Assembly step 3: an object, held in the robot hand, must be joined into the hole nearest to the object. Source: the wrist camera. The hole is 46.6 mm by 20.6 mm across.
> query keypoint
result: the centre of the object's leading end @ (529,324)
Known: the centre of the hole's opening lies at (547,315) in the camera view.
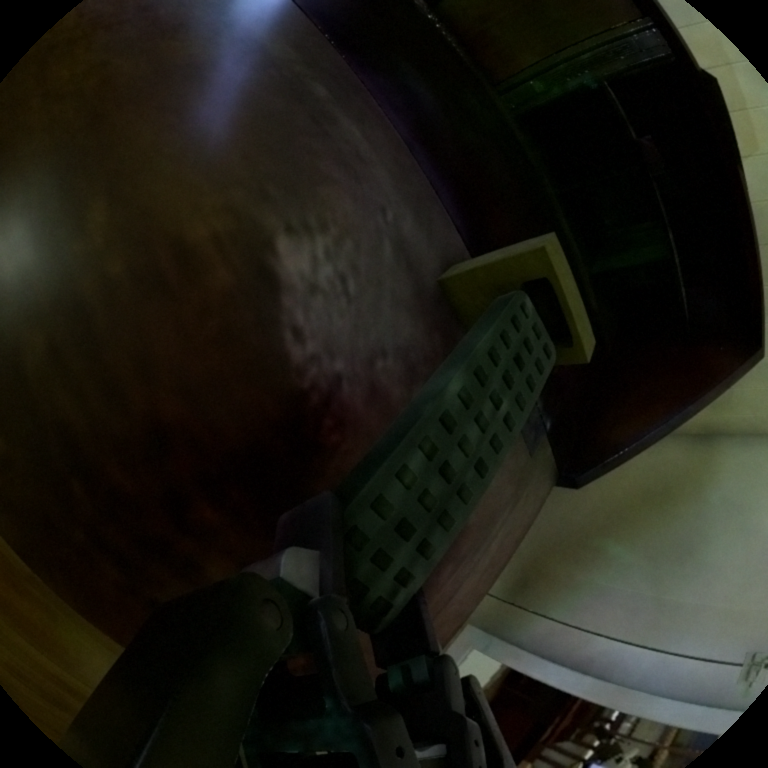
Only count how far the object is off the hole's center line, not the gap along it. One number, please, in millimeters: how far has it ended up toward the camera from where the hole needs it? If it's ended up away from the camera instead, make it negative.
-1.6 mm
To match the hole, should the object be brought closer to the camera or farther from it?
Closer
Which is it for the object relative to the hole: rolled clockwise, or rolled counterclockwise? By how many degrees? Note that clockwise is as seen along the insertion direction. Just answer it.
5.7 deg counterclockwise
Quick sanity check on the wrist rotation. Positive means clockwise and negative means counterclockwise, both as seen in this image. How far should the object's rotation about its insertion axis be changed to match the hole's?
5.7°
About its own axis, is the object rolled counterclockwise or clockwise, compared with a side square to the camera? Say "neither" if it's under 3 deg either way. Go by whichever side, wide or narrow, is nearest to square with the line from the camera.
Clockwise
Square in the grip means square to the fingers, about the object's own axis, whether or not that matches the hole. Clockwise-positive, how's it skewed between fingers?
-7.5°
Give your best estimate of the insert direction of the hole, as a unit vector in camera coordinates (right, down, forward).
[0.60, -0.65, 0.46]
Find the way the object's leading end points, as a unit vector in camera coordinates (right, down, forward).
[0.61, -0.65, 0.46]
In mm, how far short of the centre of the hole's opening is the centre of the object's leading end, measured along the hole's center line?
13.5 mm
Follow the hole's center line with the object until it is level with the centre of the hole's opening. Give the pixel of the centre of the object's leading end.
(536,311)
